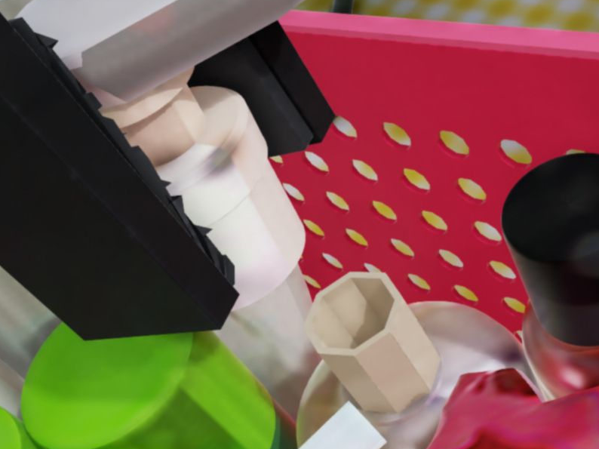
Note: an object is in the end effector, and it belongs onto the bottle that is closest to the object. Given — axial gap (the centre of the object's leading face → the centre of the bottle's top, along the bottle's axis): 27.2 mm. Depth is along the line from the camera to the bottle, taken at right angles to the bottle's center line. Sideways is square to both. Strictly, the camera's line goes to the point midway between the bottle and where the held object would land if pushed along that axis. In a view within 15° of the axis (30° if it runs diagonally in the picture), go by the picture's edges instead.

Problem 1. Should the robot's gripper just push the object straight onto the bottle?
Not yet. Swing the object's rear end 3 degrees left and 4 degrees towards the camera, pivoting on its lower end. Move the object 10 mm right and 1 mm away from the camera. Then push it straight on.
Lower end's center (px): [239, 258]
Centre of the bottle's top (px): [352, 312]
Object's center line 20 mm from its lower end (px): [176, 166]
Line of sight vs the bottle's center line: 44 degrees
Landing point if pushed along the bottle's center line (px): [311, 348]
